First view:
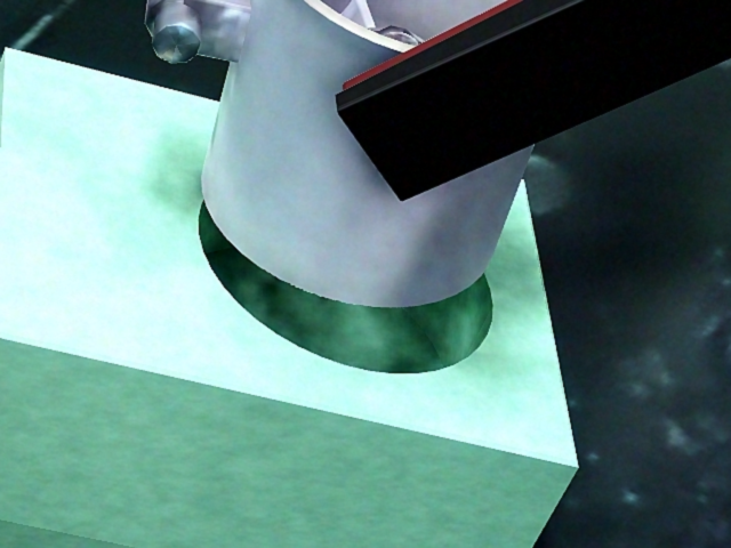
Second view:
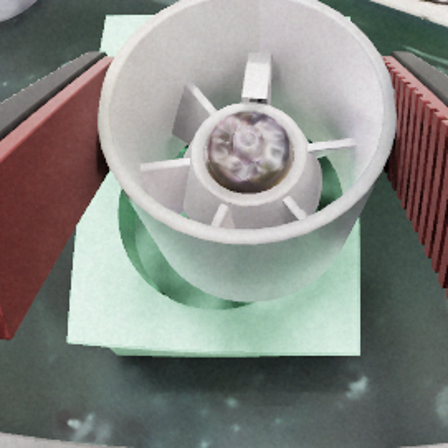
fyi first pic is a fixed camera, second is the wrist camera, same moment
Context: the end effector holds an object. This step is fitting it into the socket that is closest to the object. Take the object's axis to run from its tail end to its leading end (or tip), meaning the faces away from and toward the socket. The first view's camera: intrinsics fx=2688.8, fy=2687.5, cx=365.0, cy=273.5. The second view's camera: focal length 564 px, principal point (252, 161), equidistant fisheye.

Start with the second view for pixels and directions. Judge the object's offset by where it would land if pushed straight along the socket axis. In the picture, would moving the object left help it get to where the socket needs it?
Yes

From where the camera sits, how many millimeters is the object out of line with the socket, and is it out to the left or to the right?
9.9 mm, to the right

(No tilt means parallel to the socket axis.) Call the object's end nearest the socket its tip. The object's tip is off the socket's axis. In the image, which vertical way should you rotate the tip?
Up
